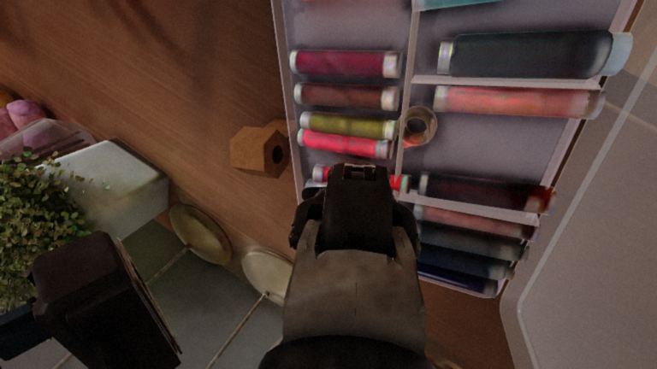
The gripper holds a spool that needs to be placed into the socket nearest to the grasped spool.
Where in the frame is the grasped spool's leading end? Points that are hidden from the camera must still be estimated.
(315, 172)
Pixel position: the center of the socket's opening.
(277, 154)
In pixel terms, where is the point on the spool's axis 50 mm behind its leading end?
(389, 182)
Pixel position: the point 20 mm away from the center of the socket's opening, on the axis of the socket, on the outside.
(301, 157)
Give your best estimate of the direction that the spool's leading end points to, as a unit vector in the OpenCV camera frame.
[-0.97, -0.13, 0.20]
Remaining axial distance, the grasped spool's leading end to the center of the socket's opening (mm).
31.8 mm
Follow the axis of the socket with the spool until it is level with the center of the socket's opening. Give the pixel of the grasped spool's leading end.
(276, 167)
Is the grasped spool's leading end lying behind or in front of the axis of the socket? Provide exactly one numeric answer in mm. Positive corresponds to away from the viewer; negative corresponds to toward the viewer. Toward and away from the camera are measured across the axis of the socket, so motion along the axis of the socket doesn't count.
0.1
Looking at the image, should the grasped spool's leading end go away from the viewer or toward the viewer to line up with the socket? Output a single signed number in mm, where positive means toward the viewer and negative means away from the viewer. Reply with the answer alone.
0.1
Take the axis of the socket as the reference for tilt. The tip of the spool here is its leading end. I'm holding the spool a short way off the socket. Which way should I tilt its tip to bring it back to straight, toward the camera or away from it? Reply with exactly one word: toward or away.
away
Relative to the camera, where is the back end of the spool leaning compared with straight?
Away from the camera
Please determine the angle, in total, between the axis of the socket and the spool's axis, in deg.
12 deg
